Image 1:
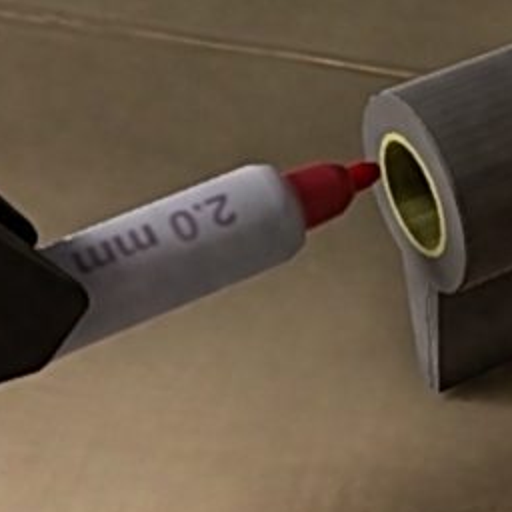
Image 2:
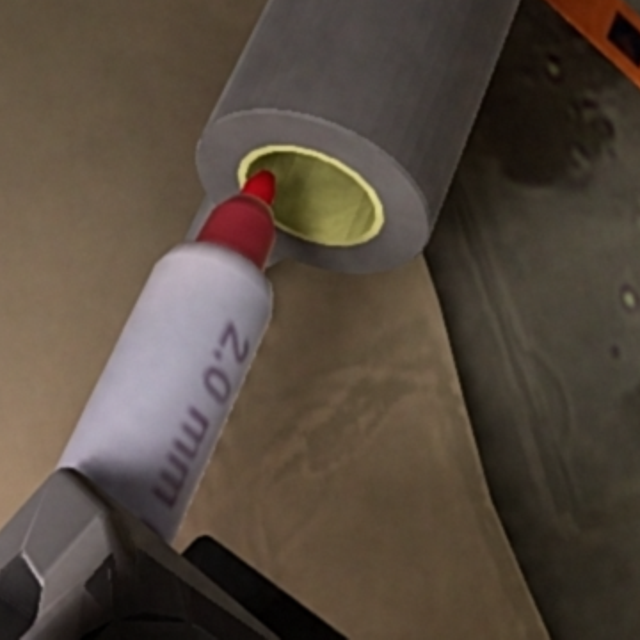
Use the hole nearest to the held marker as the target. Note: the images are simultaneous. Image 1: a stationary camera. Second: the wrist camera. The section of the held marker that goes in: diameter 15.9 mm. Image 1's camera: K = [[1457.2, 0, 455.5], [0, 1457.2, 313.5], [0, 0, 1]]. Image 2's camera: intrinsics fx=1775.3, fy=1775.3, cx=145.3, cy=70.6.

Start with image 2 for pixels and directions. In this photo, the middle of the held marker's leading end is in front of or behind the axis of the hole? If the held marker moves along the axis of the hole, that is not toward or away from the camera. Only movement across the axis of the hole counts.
In front
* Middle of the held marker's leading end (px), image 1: (380, 168)
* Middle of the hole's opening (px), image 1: (411, 195)
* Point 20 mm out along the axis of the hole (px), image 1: (296, 241)
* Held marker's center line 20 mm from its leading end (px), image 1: (267, 214)
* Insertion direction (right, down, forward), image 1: [0.86, -0.37, 0.35]
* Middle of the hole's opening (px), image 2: (309, 196)
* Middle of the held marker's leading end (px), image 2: (267, 172)
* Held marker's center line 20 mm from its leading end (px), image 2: (211, 294)
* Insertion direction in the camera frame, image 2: [0.39, -0.72, 0.58]
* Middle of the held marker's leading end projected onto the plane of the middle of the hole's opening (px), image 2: (271, 163)
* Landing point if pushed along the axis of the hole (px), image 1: (389, 164)
